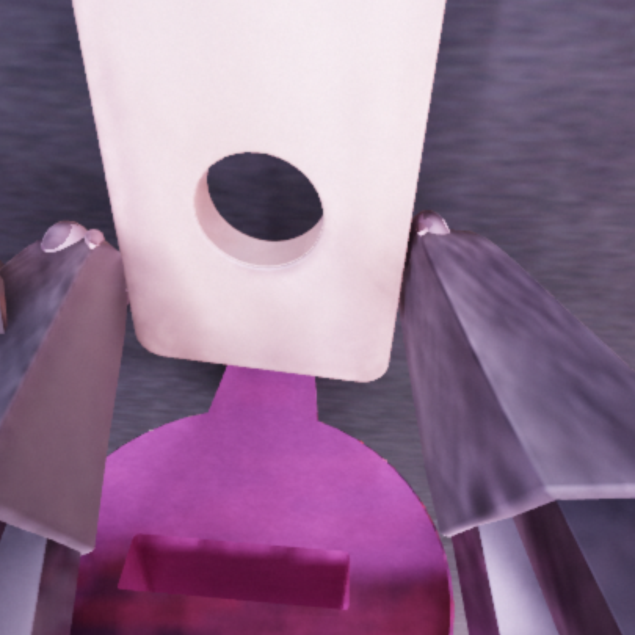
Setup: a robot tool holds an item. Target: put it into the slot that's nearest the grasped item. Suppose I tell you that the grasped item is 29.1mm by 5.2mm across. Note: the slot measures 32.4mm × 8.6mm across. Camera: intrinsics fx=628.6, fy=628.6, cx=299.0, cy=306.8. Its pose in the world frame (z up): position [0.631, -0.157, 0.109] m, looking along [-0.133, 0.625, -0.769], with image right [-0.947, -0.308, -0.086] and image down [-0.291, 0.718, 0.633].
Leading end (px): [264, 355]
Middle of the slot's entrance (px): [236, 569]
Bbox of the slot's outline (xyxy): [116, 533, 350, 610]
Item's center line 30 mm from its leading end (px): [260, 112]
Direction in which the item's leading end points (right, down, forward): [-0.02, 0.77, 0.64]
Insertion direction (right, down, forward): [-0.02, 0.77, 0.64]
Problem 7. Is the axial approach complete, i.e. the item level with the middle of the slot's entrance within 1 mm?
No
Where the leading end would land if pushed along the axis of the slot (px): [268, 517]
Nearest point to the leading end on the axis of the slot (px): [221, 408]
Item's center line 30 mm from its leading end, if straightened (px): [258, 111]
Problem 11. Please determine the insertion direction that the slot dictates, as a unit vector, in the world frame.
[-0.29, 0.96, 0.00]
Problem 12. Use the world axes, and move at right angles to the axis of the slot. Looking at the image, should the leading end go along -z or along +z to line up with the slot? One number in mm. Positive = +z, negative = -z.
+9
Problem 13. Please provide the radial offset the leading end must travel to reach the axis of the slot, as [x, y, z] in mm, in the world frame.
[3.4, 1.0, 8.8]
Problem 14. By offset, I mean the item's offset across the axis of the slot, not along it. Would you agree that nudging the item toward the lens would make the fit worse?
No
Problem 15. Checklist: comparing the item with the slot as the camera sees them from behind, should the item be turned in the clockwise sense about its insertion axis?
No
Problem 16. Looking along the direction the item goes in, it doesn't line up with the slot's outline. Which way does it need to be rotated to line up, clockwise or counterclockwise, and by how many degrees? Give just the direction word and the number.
counterclockwise 4
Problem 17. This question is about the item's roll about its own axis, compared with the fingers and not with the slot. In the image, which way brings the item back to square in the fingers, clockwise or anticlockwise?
anticlockwise
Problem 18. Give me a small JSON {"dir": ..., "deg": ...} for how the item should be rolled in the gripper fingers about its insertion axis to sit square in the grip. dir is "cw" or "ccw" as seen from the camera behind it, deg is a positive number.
{"dir": "ccw", "deg": 11}
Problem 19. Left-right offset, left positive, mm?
-5 mm
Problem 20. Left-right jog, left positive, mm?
5 mm
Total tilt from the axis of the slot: 0 degrees
